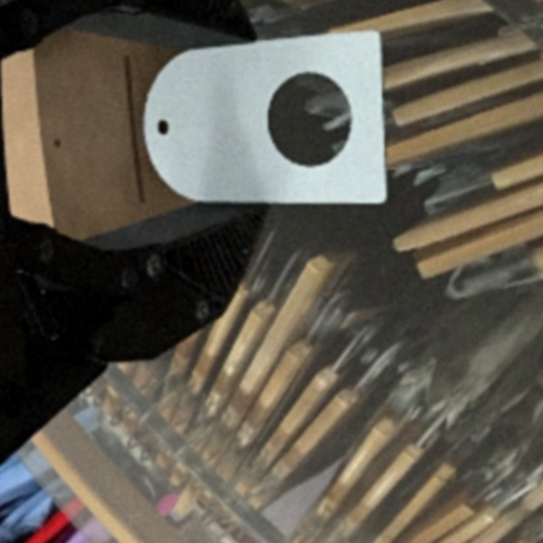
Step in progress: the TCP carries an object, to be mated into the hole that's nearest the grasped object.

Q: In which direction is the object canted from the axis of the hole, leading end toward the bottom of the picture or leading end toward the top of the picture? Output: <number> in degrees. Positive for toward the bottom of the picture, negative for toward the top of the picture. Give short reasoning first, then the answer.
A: Leading end at [145, 128]
50 mm back along its center line: [266, 121]
If it were straight, that would be at [259, 120]
The difference has a component of 2.1 px toward the bottom of the picture
At about 3.28 px/mm, that's 2.1 / 3.28 = 0.6 mm
Its back end leans asin(0.6 / 50) = 1° that way, so its leading end points toward the top of the picture
Answer: -1
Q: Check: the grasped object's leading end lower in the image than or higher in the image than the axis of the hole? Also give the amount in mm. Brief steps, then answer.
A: Leading end at [145, 128], hole at [133, 129]
Gap along the axis ≈ 1.5 mm
Pushed straight in, it lands at [142, 128]
Its miss has a component of 0.1 px toward the top of the picture
Scale that way ≈ 2.92 px/mm
Offset = 0.1 / 2.92 = 0.0 mm
Answer: 0.0 mm
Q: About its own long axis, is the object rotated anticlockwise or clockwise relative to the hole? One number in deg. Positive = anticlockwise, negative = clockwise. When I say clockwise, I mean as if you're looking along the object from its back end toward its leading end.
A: -4
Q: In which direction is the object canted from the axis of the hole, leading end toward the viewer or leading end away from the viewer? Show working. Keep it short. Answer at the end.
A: Leading end at [145, 128]
50 mm back along its center line: [266, 121]
If it were straight, that would be at [259, 120]
The difference has a component of 8.2 px away from the viewer
At about 1.86 px/mm, that's 8.2 / 1.86 = 4.4 mm
Its back end leans asin(4.4 / 50) = 5° that way, so its leading end points toward the viewer
Answer: Toward
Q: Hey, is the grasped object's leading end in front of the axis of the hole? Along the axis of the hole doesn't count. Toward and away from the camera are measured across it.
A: No
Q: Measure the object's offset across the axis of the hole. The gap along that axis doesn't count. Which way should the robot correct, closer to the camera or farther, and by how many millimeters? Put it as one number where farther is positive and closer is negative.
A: -4.5 mm
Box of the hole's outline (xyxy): [124, 54, 145, 203]
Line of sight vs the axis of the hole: 43°
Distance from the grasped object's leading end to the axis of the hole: 4.5 mm
